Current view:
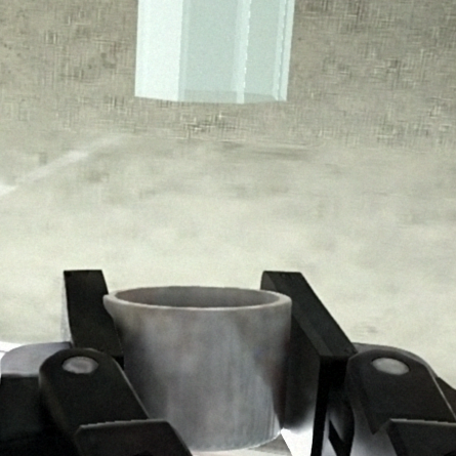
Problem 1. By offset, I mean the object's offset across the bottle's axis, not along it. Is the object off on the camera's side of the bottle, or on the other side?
the camera's side

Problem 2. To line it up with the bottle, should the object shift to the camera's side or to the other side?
the other side

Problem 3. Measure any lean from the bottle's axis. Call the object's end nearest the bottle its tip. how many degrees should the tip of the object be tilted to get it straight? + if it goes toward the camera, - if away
+9.6°

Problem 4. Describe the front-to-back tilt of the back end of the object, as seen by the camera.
Leaning toward the camera

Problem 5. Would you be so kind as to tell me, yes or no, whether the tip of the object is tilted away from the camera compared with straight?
Yes

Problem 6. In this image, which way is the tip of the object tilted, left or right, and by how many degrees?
Left, 2.0 degrees
